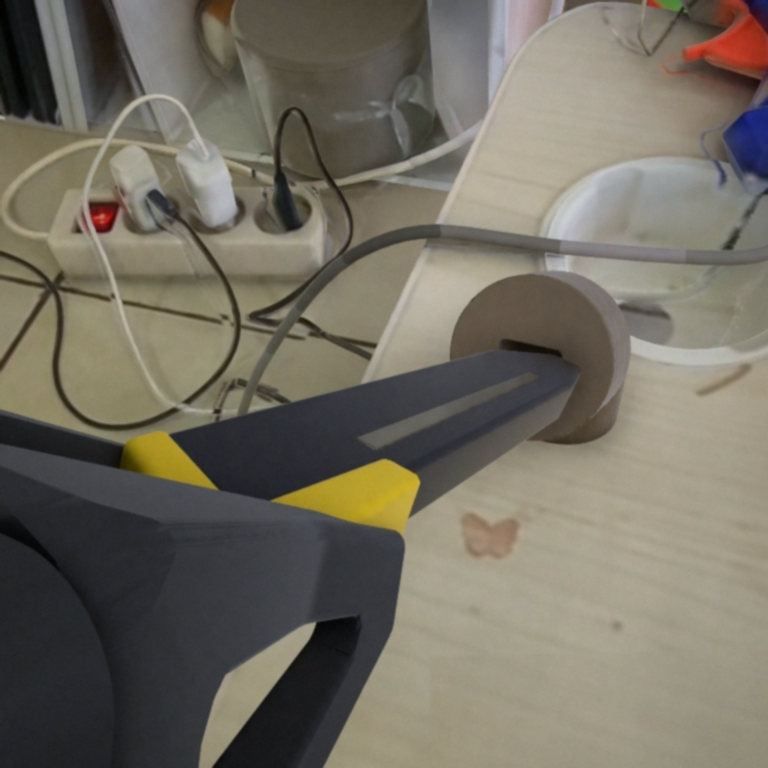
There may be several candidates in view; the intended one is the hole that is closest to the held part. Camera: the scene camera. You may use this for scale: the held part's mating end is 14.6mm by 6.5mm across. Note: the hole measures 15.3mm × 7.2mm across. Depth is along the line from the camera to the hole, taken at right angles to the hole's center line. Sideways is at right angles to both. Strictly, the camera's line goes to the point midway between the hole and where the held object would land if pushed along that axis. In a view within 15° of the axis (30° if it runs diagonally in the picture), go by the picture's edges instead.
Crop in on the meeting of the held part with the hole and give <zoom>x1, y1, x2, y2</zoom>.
<zoom>430, 240, 680, 490</zoom>
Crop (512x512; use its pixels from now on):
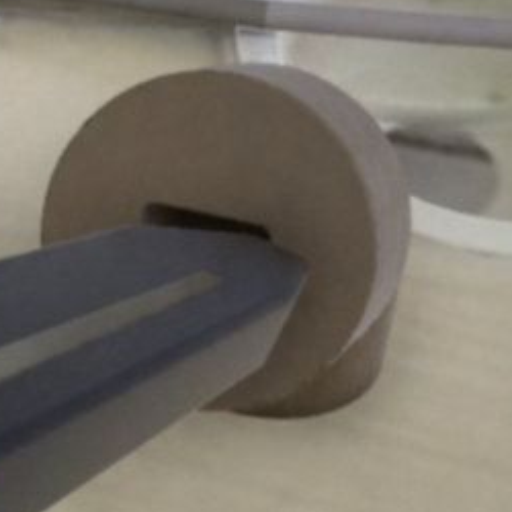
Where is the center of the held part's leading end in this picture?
(276, 258)
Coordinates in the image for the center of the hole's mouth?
(201, 243)
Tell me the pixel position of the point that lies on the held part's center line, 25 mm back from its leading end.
(197, 293)
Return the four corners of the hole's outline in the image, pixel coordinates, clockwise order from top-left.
(144, 199), (272, 227), (260, 288), (133, 259)
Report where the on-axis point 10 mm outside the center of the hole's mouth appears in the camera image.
(177, 255)
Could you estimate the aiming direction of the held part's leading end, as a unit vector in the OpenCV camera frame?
[0.49, -0.16, 0.86]
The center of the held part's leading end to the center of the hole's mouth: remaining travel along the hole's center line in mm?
2.1 mm
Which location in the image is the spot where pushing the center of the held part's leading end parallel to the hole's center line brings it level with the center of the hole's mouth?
(280, 255)
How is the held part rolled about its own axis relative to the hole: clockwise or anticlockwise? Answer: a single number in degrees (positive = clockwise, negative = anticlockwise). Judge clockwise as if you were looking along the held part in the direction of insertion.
10
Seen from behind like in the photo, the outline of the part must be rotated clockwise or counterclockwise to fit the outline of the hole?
counterclockwise
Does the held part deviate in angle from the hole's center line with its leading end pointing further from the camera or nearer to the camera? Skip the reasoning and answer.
nearer
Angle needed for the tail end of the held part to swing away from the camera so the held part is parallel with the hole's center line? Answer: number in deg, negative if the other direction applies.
-5
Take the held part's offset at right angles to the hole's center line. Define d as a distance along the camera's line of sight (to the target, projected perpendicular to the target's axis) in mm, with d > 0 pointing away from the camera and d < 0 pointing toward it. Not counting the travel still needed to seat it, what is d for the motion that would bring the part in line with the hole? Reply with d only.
7.5
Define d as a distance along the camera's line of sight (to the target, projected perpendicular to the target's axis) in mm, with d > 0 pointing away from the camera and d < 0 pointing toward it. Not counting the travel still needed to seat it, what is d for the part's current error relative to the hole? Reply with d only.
-7.5
